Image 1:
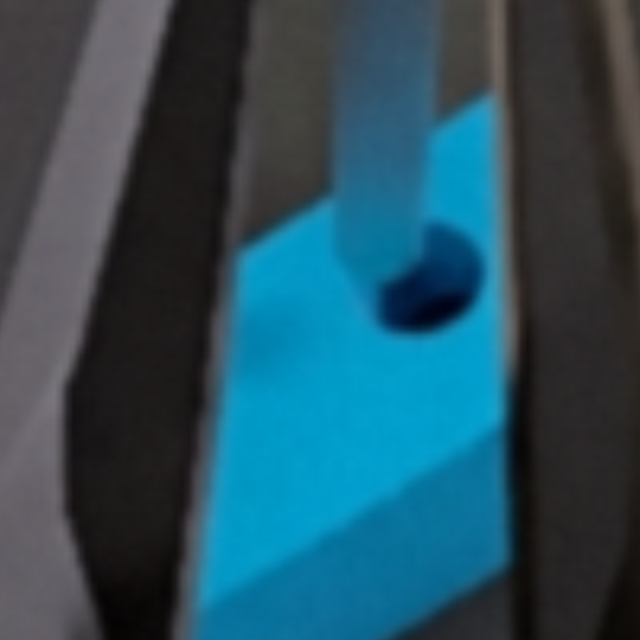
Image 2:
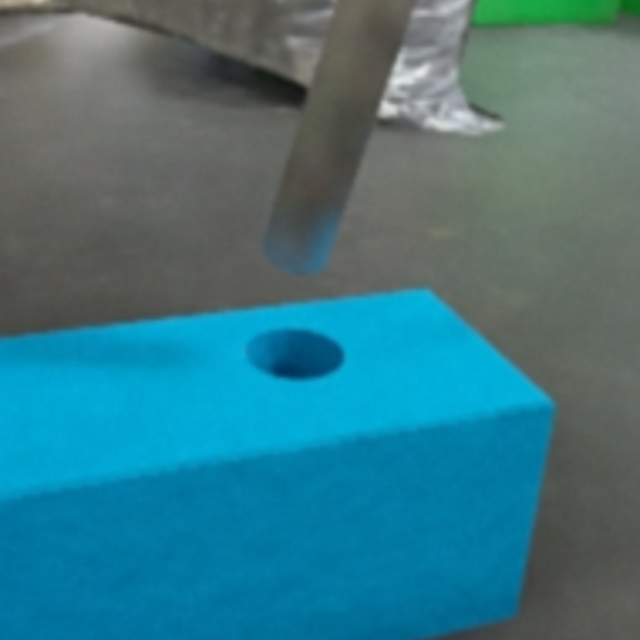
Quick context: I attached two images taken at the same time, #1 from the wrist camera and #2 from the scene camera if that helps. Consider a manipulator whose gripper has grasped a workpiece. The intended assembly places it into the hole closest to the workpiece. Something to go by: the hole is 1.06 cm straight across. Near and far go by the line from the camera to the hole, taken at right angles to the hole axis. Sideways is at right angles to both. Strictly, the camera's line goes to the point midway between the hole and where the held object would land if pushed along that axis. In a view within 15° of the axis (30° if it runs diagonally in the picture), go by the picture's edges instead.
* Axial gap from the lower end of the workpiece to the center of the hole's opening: 12 mm
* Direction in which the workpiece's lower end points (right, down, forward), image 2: [-0.26, 0.86, 0.43]
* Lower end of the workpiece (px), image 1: [378, 247]
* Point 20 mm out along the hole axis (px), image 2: [304, 173]
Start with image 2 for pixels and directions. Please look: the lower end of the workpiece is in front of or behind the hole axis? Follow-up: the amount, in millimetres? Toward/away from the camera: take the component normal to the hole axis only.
2 mm in front
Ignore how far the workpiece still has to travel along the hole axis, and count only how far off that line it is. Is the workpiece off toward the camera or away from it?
toward
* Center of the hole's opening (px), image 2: [294, 352]
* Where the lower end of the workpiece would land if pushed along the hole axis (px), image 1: [413, 303]
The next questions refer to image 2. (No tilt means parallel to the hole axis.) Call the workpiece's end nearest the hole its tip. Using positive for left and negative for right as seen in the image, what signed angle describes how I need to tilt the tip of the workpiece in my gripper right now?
-13.4°
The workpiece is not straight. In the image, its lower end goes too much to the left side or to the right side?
left
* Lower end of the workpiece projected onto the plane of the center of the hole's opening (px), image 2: [286, 363]
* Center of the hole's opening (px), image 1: [417, 277]
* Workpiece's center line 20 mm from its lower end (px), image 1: [381, 140]
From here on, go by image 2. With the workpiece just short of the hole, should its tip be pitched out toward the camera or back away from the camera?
Out toward the camera
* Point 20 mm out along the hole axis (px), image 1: [355, 176]
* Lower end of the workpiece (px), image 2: [291, 259]
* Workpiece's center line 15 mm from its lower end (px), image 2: [337, 119]
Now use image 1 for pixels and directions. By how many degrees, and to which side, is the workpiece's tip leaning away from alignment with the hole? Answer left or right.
12.0 degrees, left
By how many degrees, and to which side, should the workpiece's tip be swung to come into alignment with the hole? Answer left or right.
12.0 degrees, right
